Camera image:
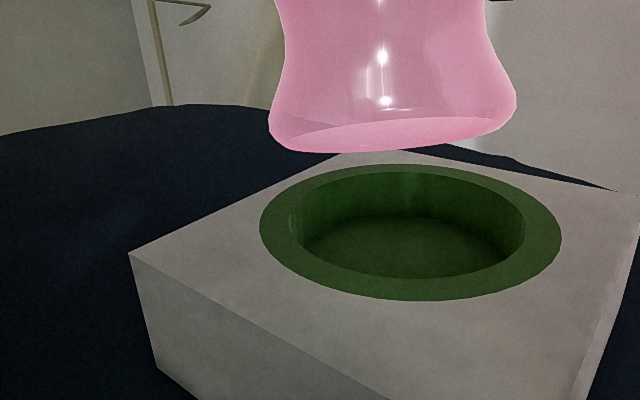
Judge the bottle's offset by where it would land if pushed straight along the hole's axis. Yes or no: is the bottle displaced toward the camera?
No

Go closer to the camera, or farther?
Closer.

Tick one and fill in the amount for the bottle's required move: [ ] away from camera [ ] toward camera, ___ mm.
Toward camera, 2.0 mm

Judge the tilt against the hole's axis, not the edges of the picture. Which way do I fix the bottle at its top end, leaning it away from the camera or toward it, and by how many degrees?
Toward the camera, 8.8°

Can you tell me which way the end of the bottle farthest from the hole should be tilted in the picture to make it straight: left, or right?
Right

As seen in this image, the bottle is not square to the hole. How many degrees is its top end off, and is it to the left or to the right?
5.3 degrees, to the left

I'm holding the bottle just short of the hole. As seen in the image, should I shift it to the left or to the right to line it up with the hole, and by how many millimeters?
To the right, 4.6 mm
